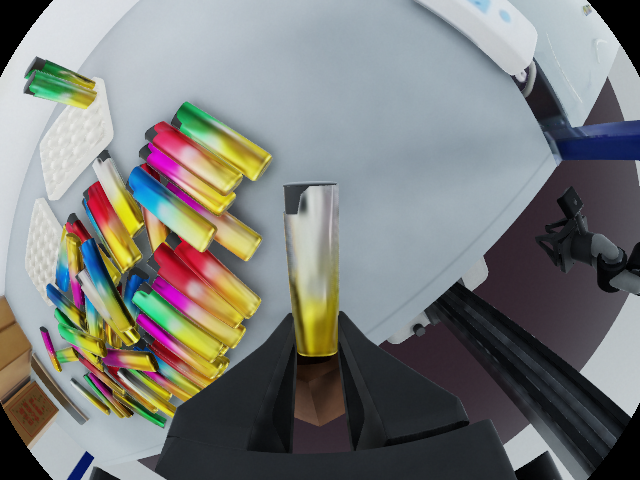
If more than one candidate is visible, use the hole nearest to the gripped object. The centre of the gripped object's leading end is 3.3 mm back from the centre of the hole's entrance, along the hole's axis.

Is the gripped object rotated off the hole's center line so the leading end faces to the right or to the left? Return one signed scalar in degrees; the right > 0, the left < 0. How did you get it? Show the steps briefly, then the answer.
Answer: Leading end at x=317, y=350
50 mm back along its center line: x=313, y=260
If it were straight, that would be at x=301, y=256
The difference has a component of 10.6 px to the right
At about 2.41 px/mm, that's 10.6 / 2.41 = 4.4 mm
Its back end leans asin(4.4 / 50) = 5° that way, so its leading end points to the left
=> -5
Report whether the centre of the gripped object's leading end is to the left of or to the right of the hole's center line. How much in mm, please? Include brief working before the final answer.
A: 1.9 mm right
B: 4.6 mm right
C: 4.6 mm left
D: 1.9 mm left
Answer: Leading end at x=317, y=350, hole at x=309, y=357
Gap along the axis ≈ 3.3 mm
Pushed straight in, it lands at x=318, y=355
Its miss has a component of 9.0 px to the right
Scale that way ≈ 1.97 px/mm
Offset = 9.0 / 1.97 = 4.6 mm
=> B
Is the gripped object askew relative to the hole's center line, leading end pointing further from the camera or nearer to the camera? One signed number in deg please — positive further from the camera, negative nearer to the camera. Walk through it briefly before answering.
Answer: Leading end at x=317, y=350
50 mm back along its center line: x=313, y=260
If it were straight, that would be at x=301, y=256
The difference has a component of 4.4 px nearer to the camera
At about 0.65 px/mm, that's 4.4 / 0.65 = 6.8 mm
Its back end leans asin(6.8 / 50) = 8° that way, so its leading end points further from the camera
=> 8
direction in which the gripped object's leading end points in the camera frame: [0.03, 0.95, 0.32]
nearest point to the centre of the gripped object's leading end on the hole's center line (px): x=308, y=352
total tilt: 9°
